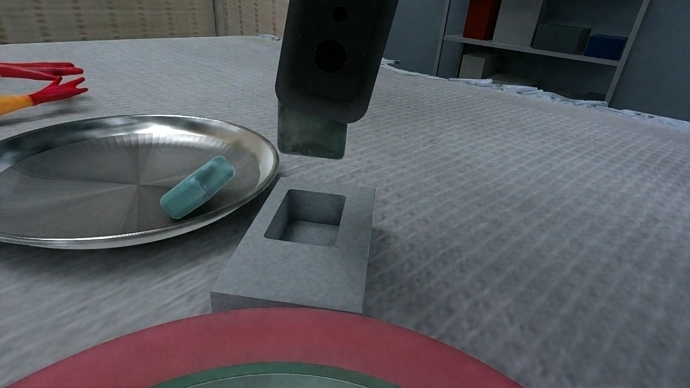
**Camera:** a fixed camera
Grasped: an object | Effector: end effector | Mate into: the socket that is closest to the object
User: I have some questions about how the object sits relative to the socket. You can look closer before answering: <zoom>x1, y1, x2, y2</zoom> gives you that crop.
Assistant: <zoom>160, 50, 470, 360</zoom>
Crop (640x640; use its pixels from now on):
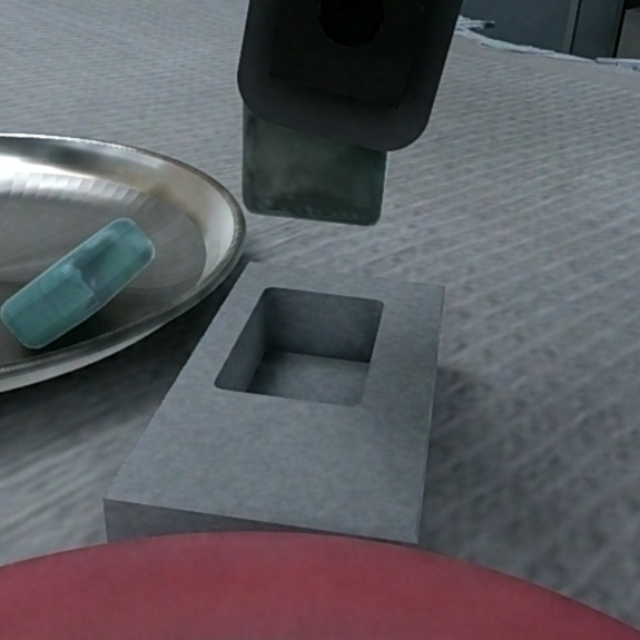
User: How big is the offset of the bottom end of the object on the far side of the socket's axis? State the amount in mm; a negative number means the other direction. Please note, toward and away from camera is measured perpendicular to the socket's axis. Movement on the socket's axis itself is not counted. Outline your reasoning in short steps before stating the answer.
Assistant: Bottom at (322, 188), socket at (307, 339)
Gap along the axis ≈ 33.7 mm
Pushed straight in, it lands at (313, 379)
Its miss has a component of 38.9 px to the near side
Scale that way ≈ 3.12 px/mm
Offset = 38.9 / 3.12 = 12.5 mm
So: -12.5
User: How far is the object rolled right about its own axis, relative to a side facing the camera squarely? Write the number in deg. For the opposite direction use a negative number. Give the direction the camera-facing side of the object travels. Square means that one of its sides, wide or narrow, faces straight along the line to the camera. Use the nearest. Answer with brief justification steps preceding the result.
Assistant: Across its bottom, its midline runs from (260, 181) to (384, 195)
Square to the camera, that would run from (259, 183) to (384, 193)
So it's rolled about 5° left
So: -5
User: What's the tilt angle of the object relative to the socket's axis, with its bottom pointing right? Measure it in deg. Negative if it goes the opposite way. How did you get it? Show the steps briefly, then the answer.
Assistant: Bottom at (322, 188)
10 mm back along its center line: (326, 121)
If it were straight, that would be at (325, 121)
The difference has a component of 1.2 px right
At about 7.1 px/mm, that's 1.2 / 7.1 = 0.2 mm
Its tail end leans asin(0.2 / 10) = 1° that way, so its bottom points left
So: -1
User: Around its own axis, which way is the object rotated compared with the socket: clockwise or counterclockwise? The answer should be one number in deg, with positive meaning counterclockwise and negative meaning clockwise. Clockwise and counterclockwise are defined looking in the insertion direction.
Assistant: +4
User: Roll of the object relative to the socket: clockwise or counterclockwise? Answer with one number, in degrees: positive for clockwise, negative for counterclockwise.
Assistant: -4
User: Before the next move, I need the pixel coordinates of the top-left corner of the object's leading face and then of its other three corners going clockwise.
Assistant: (276, 151), (388, 163), (379, 234), (240, 219)
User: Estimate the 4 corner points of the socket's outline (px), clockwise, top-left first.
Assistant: (266, 285), (385, 300), (359, 407), (210, 388)
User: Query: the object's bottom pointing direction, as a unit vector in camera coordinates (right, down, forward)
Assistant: [-0.09, 0.88, 0.47]
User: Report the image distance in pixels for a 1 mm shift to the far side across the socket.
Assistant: 2.9
